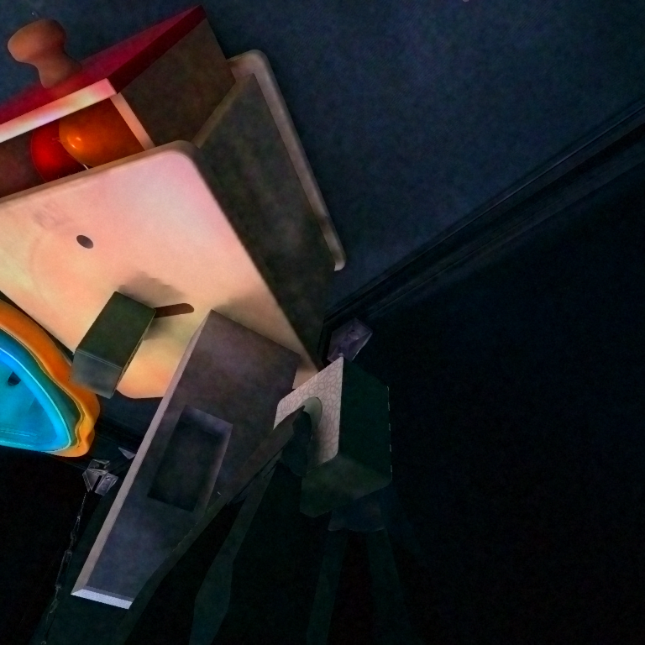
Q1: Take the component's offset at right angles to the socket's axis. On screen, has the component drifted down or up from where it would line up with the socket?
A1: Down
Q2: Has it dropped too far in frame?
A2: Yes
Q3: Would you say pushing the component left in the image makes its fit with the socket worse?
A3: No
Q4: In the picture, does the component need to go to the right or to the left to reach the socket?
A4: It needs to go to the left.
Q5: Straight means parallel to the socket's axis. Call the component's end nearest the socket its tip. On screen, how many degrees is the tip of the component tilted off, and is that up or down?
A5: 6°, down
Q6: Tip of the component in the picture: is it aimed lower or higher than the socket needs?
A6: lower
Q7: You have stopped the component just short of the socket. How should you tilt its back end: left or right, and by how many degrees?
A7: Left, 8°
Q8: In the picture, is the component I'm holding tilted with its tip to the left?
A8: Yes
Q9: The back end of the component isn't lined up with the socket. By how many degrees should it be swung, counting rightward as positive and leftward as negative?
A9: -8°
